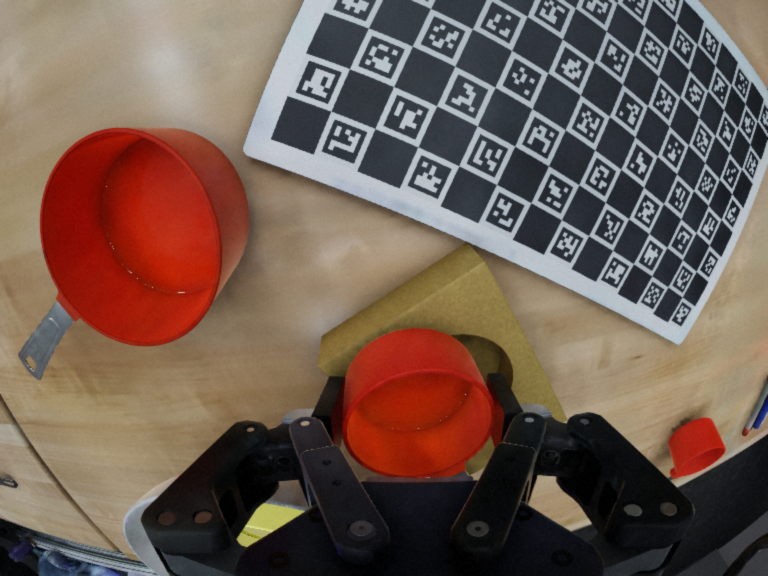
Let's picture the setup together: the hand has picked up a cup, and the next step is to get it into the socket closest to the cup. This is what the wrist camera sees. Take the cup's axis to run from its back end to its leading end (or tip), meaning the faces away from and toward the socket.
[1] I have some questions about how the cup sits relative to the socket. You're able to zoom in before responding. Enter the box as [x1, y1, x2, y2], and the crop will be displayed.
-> [190, 186, 580, 576]
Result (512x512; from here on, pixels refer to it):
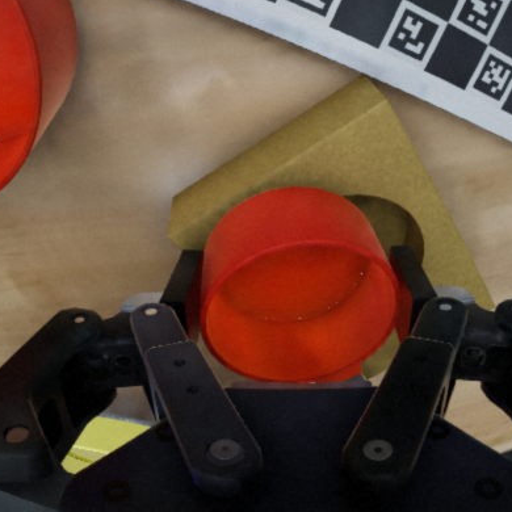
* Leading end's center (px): (289, 257)
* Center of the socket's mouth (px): (344, 267)
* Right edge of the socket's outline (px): (424, 242)
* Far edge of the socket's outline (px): (358, 322)
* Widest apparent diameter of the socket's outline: 169 px
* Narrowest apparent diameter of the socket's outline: 126 px
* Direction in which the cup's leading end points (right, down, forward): [-0.07, -0.40, 0.91]
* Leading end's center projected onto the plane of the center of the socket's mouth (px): (289, 254)
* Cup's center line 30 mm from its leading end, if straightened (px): (302, 315)
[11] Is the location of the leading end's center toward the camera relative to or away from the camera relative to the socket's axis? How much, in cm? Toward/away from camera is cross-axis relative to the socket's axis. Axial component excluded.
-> Toward, 1.38 cm
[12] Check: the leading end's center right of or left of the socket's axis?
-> Left
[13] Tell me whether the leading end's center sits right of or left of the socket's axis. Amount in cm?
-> Left, 1.82 cm
